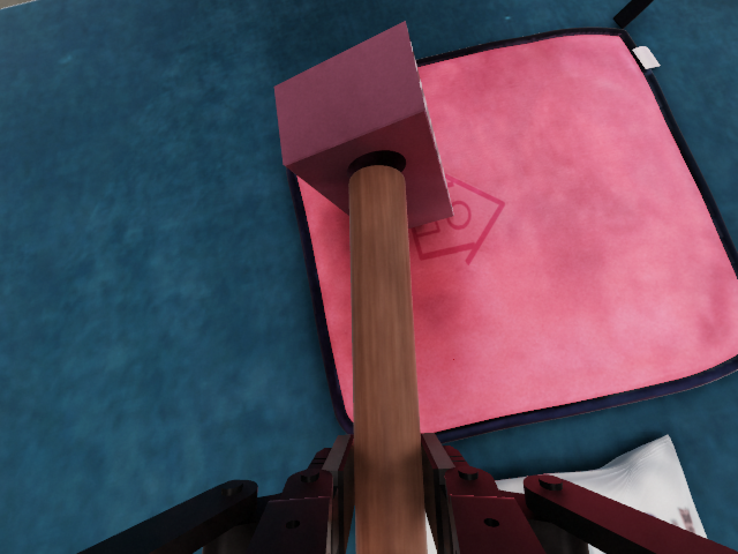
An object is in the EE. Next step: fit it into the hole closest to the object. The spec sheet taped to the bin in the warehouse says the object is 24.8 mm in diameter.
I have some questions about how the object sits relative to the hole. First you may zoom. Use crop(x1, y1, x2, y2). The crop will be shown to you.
crop(230, 140, 490, 400)
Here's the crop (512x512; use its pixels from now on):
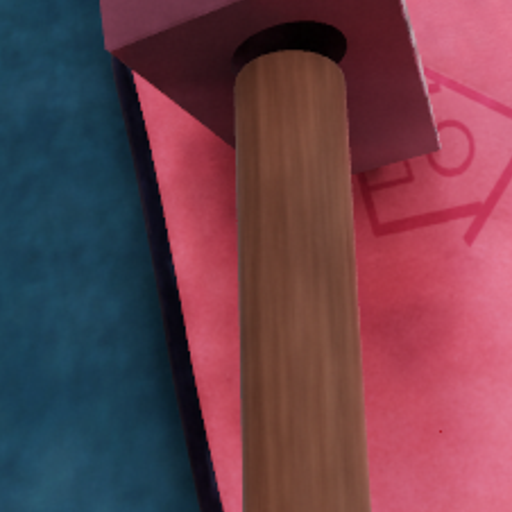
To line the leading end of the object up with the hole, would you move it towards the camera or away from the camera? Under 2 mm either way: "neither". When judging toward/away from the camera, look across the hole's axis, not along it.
Towards
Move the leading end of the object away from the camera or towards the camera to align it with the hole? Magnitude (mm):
Towards, 4 mm
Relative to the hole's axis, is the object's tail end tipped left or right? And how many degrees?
Left, 7°
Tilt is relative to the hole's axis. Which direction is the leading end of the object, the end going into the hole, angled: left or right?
right
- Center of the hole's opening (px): (288, 57)
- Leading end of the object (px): (289, 75)
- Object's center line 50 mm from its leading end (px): (297, 294)
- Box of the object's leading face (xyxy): [236, 45, 342, 101]
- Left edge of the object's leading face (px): (237, 80)
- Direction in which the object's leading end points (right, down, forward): [-0.03, -0.98, 0.20]
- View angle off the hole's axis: 60°
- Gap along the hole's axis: 2 mm
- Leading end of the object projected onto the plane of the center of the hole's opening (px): (287, 66)
